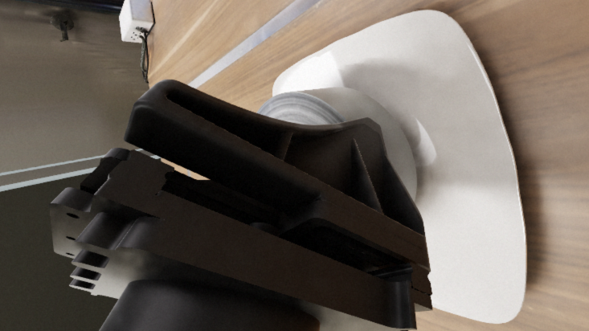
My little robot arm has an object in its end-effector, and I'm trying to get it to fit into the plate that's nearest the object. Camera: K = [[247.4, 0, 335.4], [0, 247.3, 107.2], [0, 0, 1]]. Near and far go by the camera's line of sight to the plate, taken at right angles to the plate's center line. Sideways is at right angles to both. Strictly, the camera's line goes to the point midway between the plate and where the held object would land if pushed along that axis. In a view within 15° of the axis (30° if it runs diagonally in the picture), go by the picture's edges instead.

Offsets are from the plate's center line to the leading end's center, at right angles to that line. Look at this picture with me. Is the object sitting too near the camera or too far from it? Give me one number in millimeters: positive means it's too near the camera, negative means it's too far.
-17.5 mm
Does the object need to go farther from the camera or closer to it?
Closer to the camera, by 17.5 mm.
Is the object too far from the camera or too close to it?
Too far from the camera, by 17.5 mm.
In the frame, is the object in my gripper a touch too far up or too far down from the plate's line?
up
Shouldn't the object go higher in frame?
No
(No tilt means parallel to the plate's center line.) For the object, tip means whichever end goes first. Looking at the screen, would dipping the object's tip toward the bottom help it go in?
Yes
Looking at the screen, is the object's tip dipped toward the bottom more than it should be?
No
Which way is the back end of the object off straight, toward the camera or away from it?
Toward the camera, by 1.7°.
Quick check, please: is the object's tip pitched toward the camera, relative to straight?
No
